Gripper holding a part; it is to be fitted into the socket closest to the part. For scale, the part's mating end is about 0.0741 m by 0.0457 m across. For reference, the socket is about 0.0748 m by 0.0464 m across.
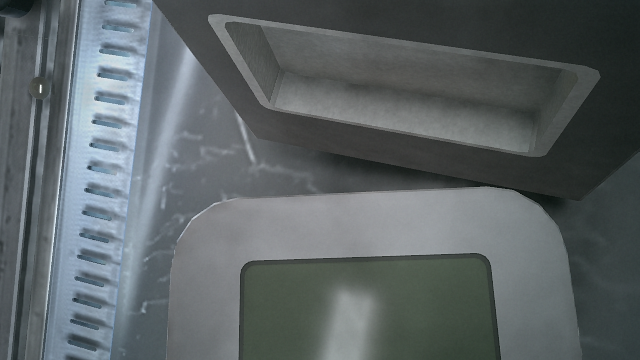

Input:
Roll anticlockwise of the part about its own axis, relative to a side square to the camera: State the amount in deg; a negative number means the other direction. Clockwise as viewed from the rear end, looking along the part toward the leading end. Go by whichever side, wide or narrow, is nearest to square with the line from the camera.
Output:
1

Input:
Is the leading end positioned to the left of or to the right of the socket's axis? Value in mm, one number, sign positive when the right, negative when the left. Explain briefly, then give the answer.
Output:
Leading end at [361, 213], socket at [391, 93]
Gap along the axis ≈ 30.7 mm
Pushed straight in, it lands at [391, 93]
Its miss has a component of 0.4 px to the left
Scale that way ≈ 4.11 px/mm
Offset = 0.4 / 4.11 = 0.1 mm
So: -0.1

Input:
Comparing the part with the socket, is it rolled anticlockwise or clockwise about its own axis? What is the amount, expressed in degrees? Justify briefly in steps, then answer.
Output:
Across its leading end, its midline runs from [234, 218] to [494, 208]
Matched to the socket, that would run from [237, 220] to [496, 206]
So it's rolled about 4° clockwise
So: Clockwise, 4 degrees

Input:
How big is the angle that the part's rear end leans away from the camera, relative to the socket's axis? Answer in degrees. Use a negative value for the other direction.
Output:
-1

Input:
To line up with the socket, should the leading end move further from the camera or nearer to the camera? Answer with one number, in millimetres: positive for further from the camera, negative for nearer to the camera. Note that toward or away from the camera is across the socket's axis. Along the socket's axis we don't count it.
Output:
-0.2

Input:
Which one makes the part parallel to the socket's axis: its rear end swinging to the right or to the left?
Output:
Left

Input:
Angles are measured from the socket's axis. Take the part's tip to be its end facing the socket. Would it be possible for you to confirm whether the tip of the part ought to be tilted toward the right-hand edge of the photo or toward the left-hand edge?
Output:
It ought to be tilted toward the right-hand edge.
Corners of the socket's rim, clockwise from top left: [219, 19], [583, 71], [531, 154], [271, 107]
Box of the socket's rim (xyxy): [219, 19, 583, 154]
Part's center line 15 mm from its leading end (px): [364, 279]
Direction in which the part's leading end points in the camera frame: [-0.02, -0.96, 0.27]
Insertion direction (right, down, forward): [0.25, -0.94, 0.24]
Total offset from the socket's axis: 0.2 mm
